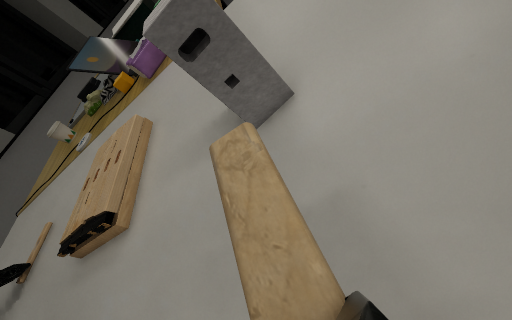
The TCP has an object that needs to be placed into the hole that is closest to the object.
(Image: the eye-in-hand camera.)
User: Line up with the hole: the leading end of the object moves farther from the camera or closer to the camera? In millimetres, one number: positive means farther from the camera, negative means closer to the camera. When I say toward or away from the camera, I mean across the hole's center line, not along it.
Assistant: -7
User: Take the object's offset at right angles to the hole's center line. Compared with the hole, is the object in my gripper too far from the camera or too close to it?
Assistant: It's too far from the camera.
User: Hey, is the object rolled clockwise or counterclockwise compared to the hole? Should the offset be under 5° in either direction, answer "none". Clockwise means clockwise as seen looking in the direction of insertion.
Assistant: clockwise
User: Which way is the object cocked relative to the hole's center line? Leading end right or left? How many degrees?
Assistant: right, 1°
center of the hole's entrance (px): (194, 45)
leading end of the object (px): (232, 139)
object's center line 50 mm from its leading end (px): (263, 220)
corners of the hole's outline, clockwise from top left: (198, 24), (213, 39), (190, 65), (175, 52)
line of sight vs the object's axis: 35°
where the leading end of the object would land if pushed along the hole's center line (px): (197, 53)
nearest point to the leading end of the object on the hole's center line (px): (228, 128)
